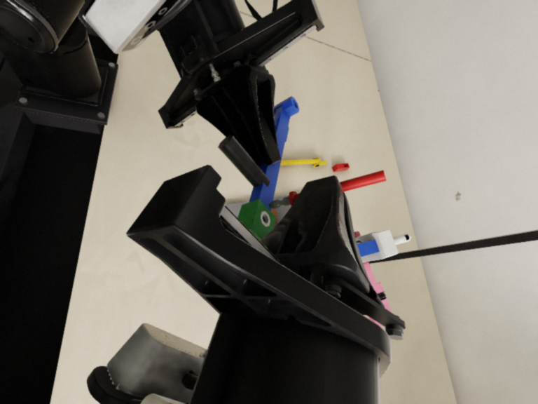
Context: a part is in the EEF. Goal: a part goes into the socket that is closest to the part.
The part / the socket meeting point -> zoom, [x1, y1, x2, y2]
[220, 150, 320, 250]
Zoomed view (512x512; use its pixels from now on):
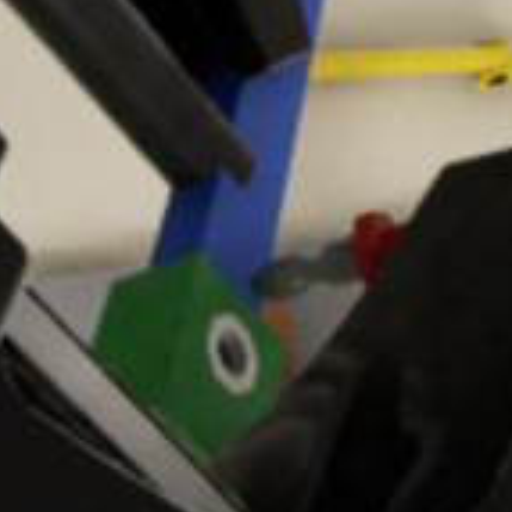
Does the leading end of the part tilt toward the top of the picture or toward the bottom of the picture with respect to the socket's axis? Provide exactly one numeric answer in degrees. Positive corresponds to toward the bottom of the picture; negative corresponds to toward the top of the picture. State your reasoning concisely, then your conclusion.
Leading end at (255, 286)
10 mm back along its center line: (316, 270)
If it were straight, that would be at (314, 268)
The difference has a component of 2.4 px toward the bottom of the picture
At about 7.29 px/mm, that's 2.4 / 7.29 = 0.3 mm
Its rear end leans asin(0.3 / 10) = 2° that way, so its leading end points toward the top of the picture
Answer: -2
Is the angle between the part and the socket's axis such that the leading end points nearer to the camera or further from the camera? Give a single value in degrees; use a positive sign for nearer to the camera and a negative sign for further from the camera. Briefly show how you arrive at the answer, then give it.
If it were straight, the part would be seen about 58° from end-on
It's seen about 60° from end-on
Its rear end leans 60 - 58 = 2° further from the camera, so its leading end points nearer to the camera
Answer: 2
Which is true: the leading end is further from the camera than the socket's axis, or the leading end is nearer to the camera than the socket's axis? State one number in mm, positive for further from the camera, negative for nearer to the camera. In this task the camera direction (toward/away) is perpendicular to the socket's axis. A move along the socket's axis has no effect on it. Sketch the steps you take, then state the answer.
Leading end at (255, 286), socket at (232, 353)
Gap along the axis ≈ 3.2 mm
Pushed straight in, it lands at (236, 292)
Its miss has a component of 21.3 px further from the camera
Scale that way ≈ 3.86 px/mm
Offset = 21.3 / 3.86 = 5.5 mm
Answer: 5.5
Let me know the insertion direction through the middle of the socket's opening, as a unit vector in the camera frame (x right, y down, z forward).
[-0.81, 0.26, 0.52]
